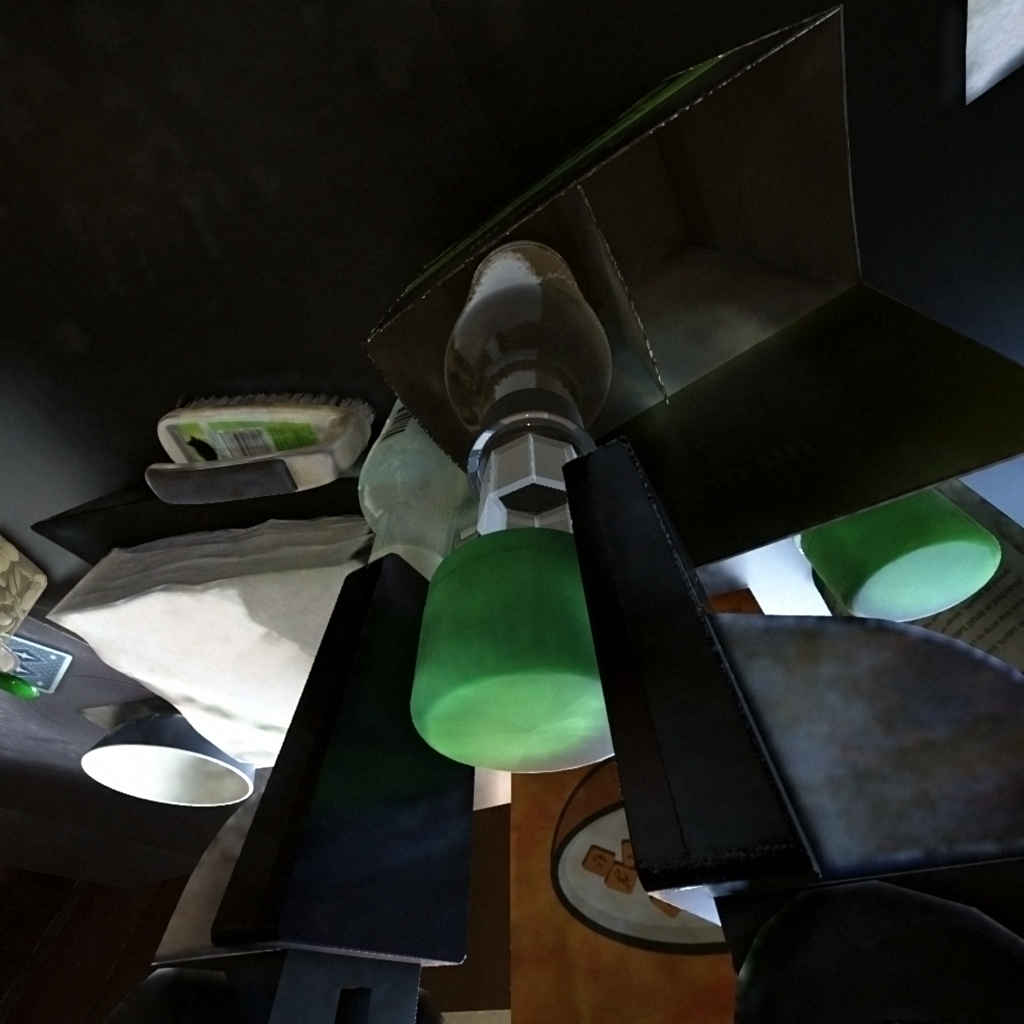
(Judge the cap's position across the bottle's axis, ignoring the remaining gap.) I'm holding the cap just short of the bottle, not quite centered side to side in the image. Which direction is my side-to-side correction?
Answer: Rightward.

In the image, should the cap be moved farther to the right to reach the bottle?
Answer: Yes

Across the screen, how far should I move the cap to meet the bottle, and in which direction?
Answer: 2 mm to the right

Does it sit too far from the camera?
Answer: No.

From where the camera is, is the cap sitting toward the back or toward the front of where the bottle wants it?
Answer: front

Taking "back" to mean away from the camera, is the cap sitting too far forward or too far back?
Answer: too far forward
